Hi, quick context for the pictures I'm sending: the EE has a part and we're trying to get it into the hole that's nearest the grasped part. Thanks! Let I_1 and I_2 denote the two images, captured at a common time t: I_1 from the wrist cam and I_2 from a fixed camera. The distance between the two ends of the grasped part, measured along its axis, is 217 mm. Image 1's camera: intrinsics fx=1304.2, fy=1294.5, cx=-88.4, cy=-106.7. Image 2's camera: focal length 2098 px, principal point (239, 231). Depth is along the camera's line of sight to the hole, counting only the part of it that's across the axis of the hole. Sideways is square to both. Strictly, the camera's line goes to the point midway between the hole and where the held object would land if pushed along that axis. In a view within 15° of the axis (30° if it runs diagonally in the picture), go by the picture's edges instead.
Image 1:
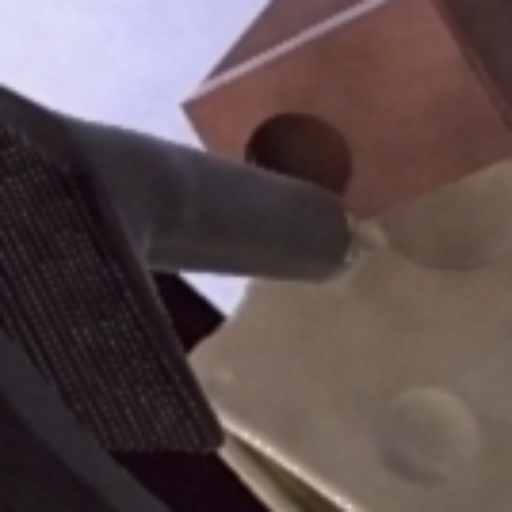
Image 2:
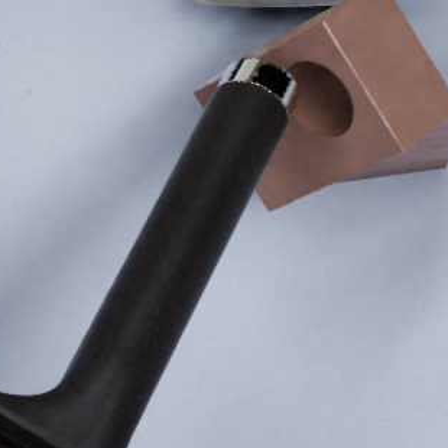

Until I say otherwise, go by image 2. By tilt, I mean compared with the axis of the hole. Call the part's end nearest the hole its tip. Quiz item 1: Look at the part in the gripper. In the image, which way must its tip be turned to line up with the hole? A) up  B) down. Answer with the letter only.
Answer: B
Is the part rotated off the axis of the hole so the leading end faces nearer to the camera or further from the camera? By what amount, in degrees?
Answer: 0 degrees
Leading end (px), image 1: (313, 234)
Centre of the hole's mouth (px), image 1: (298, 162)
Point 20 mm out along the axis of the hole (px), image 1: (287, 186)
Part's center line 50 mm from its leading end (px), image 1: (218, 219)
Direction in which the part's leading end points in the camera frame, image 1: [0.55, 0.26, 0.79]
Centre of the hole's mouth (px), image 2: (317, 99)
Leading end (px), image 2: (264, 81)
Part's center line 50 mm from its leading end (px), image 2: (187, 236)
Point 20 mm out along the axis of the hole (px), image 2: (268, 136)
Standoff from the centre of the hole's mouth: 13 mm
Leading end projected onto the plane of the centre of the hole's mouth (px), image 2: (297, 57)
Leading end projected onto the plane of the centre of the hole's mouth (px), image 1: (319, 216)
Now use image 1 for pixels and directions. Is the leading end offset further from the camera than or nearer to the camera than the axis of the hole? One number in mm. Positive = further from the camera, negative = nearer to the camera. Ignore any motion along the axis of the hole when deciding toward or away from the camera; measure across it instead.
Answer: +9
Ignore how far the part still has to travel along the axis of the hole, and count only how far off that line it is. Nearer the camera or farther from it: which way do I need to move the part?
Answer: Nearer the camera.
